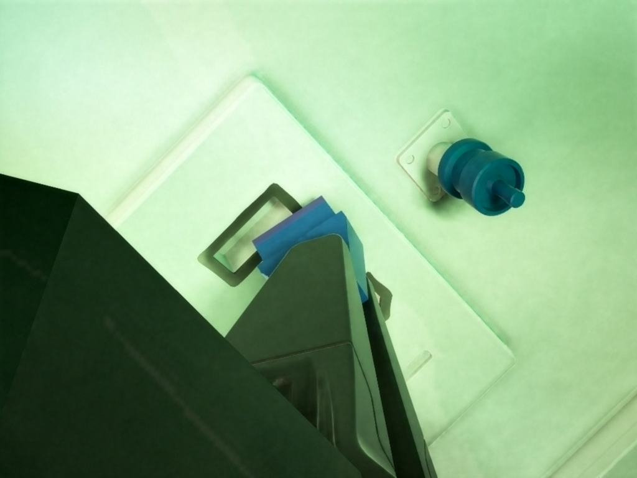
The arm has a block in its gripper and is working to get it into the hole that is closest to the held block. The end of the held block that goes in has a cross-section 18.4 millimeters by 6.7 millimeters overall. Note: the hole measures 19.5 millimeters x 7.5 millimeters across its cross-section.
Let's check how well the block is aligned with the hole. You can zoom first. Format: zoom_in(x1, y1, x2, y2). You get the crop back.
zoom_in(170, 120, 400, 350)
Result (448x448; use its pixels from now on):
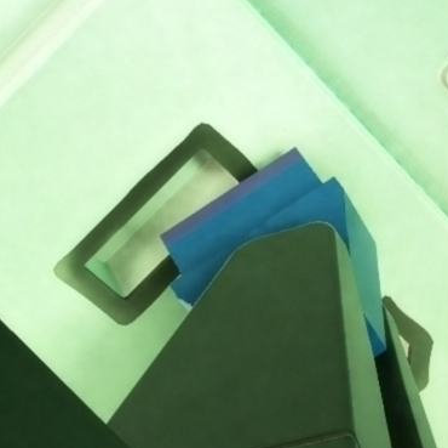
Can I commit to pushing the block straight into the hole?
Not yet. Tilt the block's back end 11° toward the top of the picture, pivoting on its leading end. Twist it 10° anticlockwise, as seen from its back end. Move the block 8.1 mm to the left and 2.3 mm toward the bottom of the picture. Then guide it straight in.
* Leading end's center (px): (239, 209)
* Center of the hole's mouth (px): (163, 225)
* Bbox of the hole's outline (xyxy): [81, 145, 243, 303]
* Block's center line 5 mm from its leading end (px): (255, 233)
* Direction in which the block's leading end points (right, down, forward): [-0.36, -0.56, 0.74]
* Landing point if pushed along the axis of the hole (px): (230, 197)
